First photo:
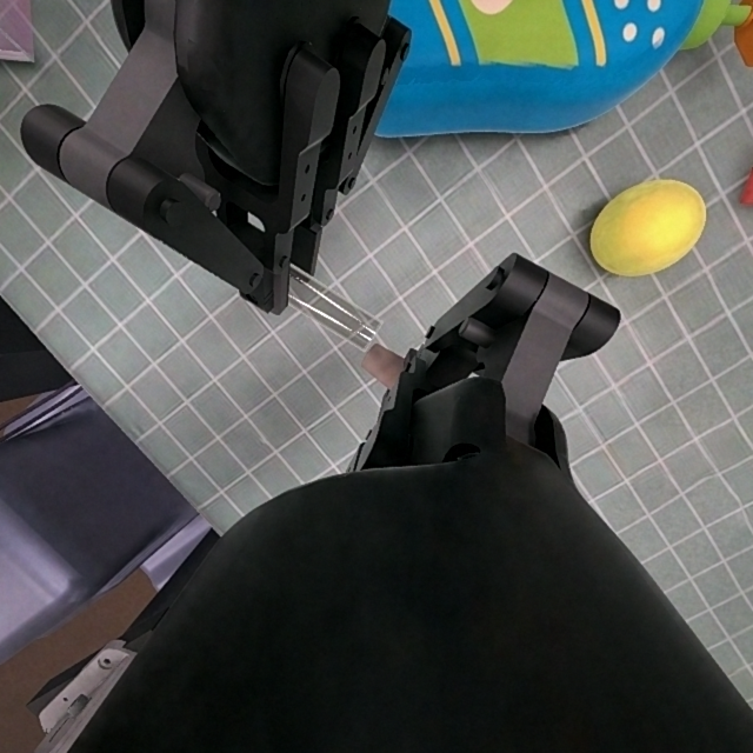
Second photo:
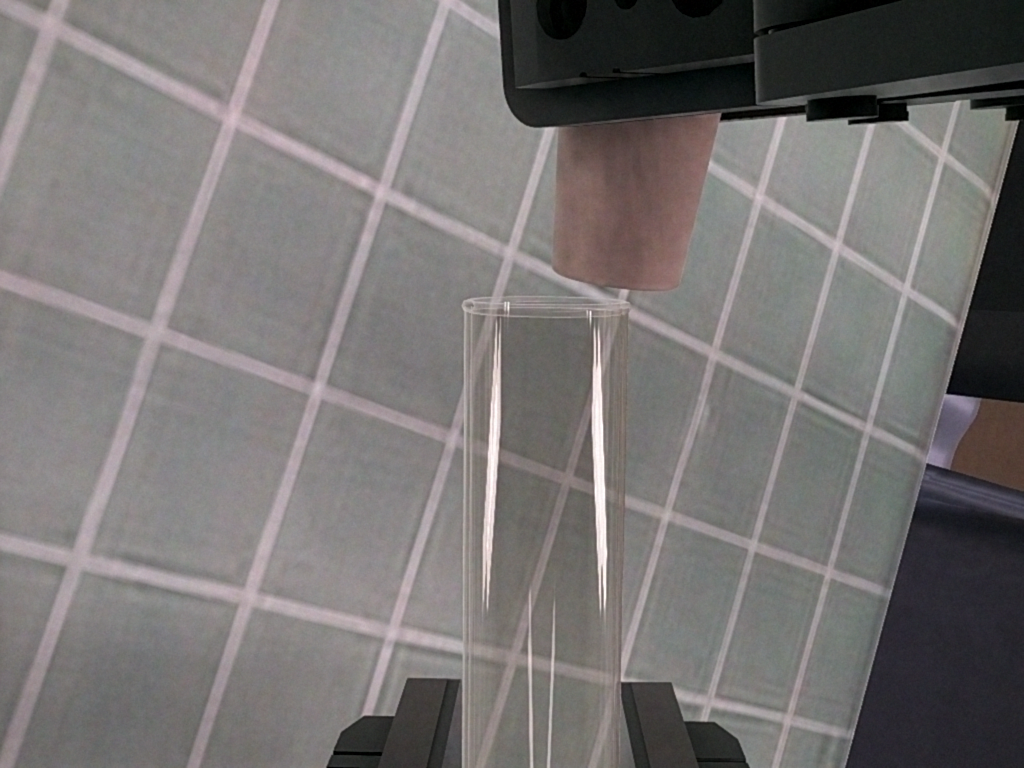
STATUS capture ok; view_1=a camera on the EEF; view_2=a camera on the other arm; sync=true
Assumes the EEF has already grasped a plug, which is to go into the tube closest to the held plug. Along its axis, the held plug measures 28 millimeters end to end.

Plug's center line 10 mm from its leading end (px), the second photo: (626, 195)
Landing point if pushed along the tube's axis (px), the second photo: (614, 299)
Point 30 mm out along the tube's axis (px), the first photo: (420, 366)
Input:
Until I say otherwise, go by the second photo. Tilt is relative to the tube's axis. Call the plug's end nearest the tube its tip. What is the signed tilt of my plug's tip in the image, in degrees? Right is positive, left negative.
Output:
-7°
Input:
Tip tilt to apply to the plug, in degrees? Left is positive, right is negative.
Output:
-7°
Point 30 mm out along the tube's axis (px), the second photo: (549, 34)
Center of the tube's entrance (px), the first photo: (374, 337)
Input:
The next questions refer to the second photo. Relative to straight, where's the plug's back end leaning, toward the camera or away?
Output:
It's leaning toward the camera.
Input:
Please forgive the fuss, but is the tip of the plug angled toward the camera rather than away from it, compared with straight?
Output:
No
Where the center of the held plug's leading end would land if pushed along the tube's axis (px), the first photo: (364, 352)
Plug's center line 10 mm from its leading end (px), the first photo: (383, 364)
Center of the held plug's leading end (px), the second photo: (614, 279)
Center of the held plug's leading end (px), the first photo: (368, 354)
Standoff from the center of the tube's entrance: 2.4 mm
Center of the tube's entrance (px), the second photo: (546, 301)
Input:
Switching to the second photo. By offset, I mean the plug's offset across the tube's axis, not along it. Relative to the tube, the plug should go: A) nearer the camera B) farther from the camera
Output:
A
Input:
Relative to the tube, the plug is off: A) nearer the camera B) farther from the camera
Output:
B
